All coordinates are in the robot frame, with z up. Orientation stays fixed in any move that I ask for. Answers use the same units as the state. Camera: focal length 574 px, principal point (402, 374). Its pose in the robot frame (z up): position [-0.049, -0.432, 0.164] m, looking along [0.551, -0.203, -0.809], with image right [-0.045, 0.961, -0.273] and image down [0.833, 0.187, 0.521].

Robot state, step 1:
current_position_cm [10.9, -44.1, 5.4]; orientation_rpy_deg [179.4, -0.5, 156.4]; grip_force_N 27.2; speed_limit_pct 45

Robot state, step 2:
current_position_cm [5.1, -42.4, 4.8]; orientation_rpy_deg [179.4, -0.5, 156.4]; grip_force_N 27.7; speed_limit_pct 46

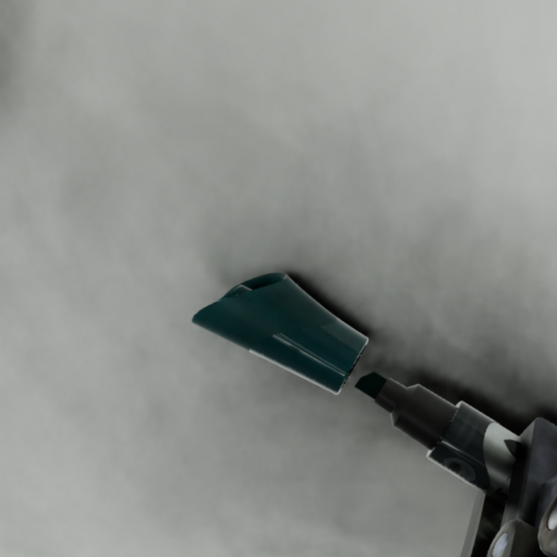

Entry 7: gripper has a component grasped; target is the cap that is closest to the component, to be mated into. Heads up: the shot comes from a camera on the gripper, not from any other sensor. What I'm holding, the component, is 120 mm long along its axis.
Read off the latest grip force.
27.7 N
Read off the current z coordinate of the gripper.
4.8 cm
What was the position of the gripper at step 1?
[10.9, -44.1, 5.4]
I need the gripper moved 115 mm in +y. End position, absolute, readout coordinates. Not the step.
[5.1, -30.9, 4.8]
